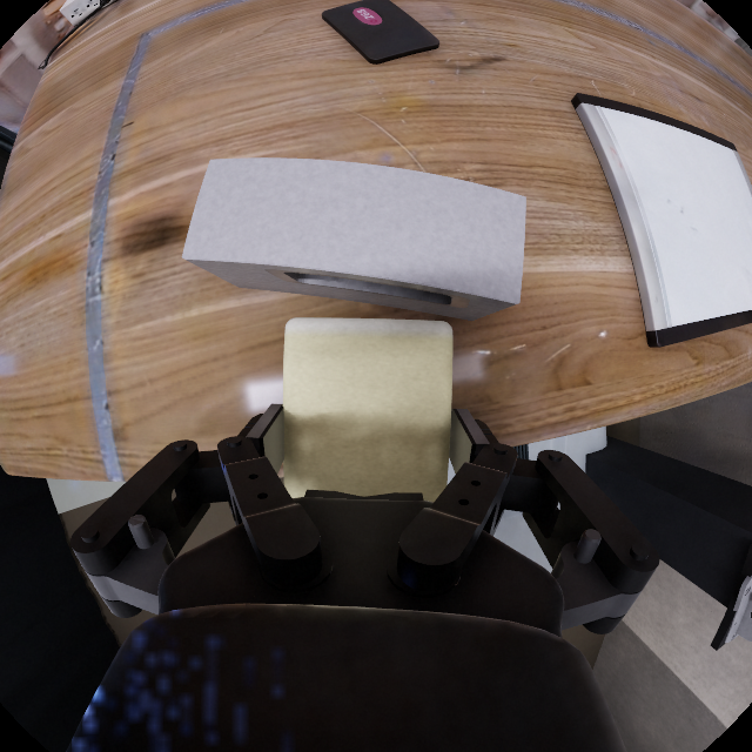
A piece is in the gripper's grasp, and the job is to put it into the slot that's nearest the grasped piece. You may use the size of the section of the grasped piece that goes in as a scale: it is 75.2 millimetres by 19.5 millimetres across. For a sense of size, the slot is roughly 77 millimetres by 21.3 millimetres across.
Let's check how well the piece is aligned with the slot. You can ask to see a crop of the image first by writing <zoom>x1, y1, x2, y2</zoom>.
<zoom>190, 180, 500, 490</zoom>
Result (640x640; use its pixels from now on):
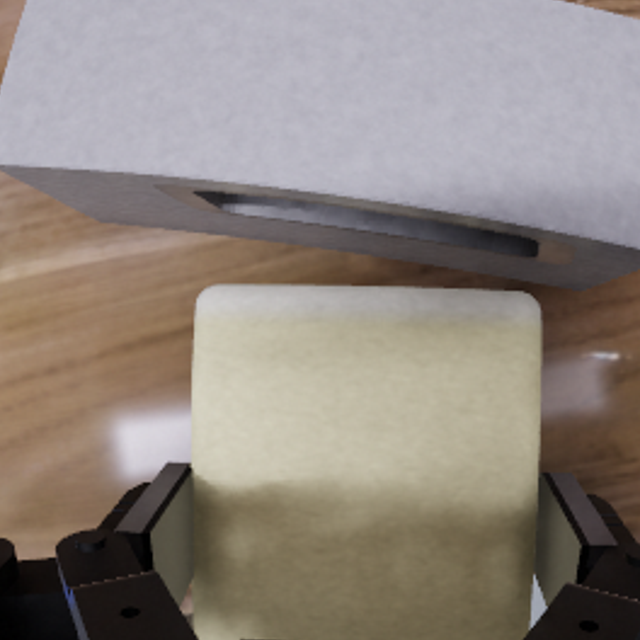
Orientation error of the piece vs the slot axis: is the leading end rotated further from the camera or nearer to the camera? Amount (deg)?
4° further
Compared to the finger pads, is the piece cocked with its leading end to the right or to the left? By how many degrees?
0°
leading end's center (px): [375, 289]
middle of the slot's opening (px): [371, 222]
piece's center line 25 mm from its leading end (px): [372, 406]
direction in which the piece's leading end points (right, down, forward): [0.02, -1.00, 0.02]
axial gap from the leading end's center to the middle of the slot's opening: 14.7 mm
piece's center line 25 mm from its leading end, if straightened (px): [357, 405]
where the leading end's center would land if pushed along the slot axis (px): [385, 223]
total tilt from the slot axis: 8°
